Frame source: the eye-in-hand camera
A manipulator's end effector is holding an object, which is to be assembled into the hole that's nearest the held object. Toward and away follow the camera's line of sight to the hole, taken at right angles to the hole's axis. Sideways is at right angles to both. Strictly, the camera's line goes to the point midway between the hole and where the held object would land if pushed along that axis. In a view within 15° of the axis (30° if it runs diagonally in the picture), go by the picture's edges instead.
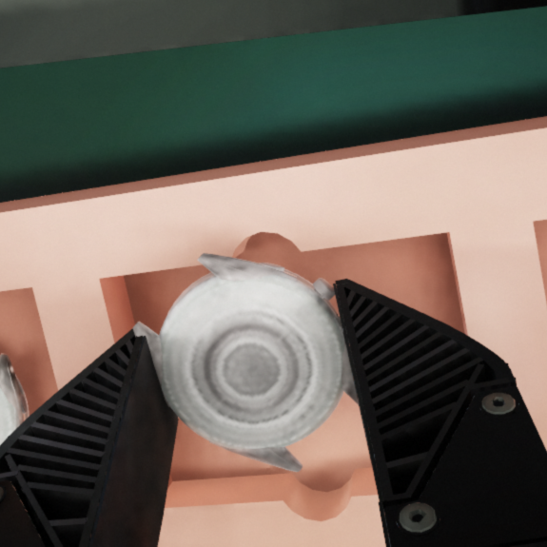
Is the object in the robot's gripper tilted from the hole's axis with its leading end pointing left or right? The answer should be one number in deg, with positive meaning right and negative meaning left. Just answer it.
-10

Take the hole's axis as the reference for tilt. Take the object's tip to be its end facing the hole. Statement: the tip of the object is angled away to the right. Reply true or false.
false

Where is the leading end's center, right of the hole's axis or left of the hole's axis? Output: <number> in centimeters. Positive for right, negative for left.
-1.1

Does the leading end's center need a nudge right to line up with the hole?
Yes

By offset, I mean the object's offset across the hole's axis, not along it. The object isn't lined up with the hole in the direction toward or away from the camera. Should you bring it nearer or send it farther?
Farther

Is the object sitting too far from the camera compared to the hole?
No
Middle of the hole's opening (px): (290, 378)
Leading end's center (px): (253, 351)
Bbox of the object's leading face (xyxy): [160, 261, 346, 437]
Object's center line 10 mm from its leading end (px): (251, 369)
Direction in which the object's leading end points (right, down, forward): [0.06, -0.23, 0.97]
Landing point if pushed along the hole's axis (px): (262, 338)
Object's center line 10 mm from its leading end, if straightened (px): (244, 364)
